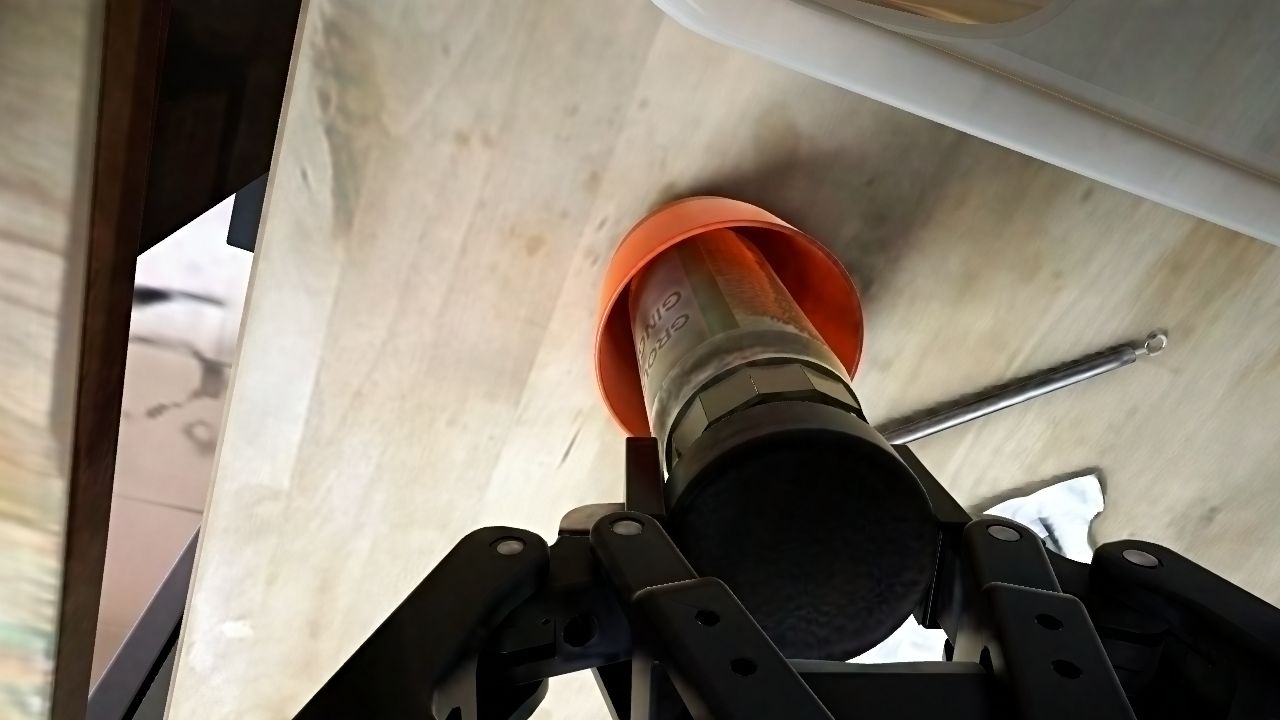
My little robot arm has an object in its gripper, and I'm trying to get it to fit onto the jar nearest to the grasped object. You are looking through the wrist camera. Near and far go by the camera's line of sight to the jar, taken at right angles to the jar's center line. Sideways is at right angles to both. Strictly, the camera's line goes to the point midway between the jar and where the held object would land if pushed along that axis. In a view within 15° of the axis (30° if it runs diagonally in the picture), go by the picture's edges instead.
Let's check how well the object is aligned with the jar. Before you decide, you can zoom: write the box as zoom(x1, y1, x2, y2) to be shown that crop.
zoom(590, 310, 950, 670)
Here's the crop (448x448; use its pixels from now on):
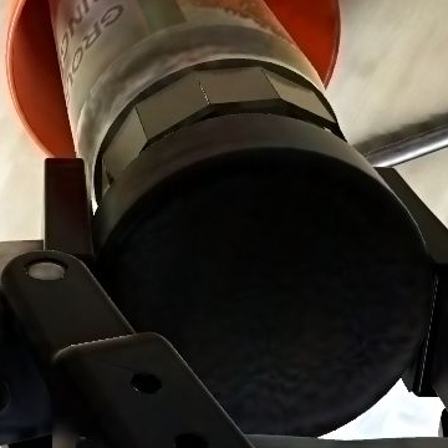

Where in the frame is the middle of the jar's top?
(238, 211)

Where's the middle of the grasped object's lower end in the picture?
(240, 258)

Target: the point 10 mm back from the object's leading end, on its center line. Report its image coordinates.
(254, 292)

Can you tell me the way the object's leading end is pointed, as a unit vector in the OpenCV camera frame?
[-0.02, -0.29, 0.96]

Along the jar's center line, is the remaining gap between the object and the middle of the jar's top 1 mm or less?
no

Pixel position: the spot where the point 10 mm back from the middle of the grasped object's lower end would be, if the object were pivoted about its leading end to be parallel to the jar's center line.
(259, 301)

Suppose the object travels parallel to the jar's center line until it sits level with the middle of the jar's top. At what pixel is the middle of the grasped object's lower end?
(222, 217)

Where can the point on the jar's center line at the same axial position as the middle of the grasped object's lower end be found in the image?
(257, 251)

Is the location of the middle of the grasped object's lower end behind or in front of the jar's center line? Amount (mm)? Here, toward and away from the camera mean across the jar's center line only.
0.0 mm

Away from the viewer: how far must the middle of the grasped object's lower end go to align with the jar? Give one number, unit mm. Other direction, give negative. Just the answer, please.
0.0

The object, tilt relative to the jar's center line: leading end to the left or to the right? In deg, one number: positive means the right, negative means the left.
1

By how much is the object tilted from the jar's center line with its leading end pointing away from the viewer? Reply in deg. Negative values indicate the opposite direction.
11

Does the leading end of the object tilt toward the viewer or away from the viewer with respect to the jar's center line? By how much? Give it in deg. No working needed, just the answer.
11 degrees away
